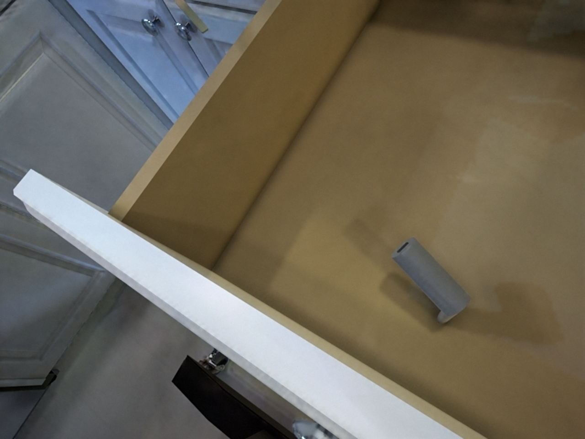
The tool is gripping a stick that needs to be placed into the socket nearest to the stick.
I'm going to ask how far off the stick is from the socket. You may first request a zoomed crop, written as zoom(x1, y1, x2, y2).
zoom(90, 0, 450, 360)
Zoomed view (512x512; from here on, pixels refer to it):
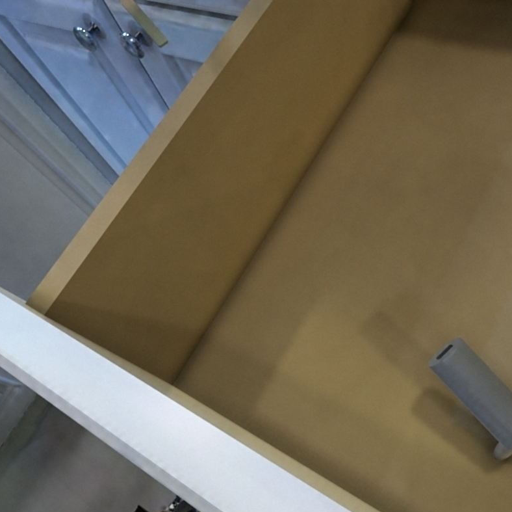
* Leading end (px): (164, 44)
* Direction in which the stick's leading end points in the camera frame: [0.63, 0.76, -0.12]
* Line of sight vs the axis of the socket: 76.3°
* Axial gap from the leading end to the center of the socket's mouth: 163.6 mm
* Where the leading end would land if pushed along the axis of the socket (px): (448, 344)
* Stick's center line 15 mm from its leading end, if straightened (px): (138, 17)
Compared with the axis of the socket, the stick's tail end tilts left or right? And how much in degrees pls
2.4° right
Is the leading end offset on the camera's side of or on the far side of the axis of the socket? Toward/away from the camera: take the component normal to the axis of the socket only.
Far side
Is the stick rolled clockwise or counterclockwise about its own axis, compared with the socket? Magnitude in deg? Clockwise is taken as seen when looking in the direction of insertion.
Can't tell exactly from this view: probably between 23.0° clockwise and 14.0° counterclockwise. A closer look or another angle would help.
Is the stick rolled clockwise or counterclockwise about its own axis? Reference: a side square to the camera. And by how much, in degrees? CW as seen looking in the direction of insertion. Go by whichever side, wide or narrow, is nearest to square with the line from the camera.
Unclear from this view: somewhere between 2.0° clockwise and 35.0° counterclockwise. I'd look again from closer, or from another side.
